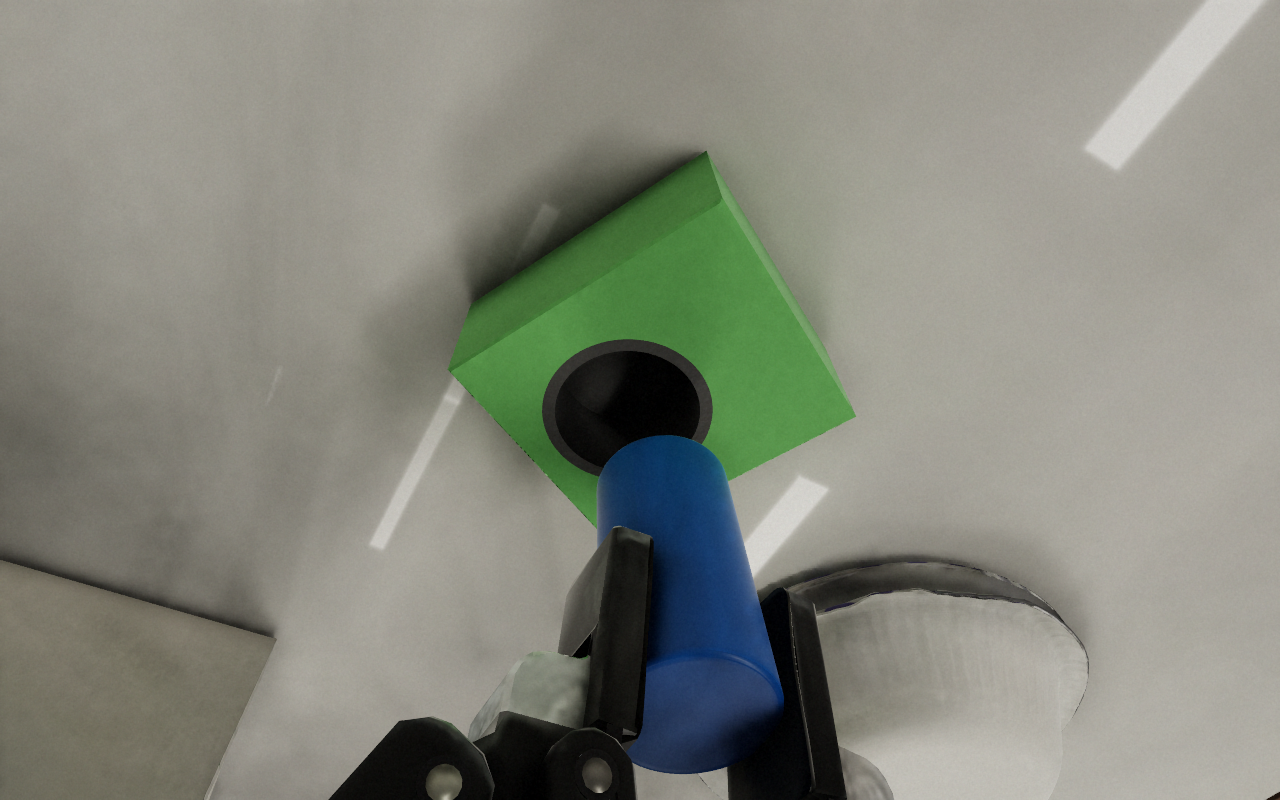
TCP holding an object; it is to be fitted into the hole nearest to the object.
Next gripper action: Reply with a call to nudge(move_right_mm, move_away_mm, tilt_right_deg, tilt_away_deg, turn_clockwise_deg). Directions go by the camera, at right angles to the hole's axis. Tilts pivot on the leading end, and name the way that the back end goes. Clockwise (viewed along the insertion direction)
nudge(-7.2, -7.5, -2, 3, 0)
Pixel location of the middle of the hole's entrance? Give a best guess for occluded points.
[627, 414]
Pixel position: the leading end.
[662, 488]
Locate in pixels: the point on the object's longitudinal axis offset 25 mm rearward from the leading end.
[671, 563]
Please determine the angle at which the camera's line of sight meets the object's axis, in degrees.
36.6
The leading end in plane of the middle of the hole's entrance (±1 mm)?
no
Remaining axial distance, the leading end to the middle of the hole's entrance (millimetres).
19 mm
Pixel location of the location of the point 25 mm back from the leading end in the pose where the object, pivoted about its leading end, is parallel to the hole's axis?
[667, 569]
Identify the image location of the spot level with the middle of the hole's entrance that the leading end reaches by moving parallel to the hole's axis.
[658, 438]
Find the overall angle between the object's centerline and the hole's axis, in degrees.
3.9
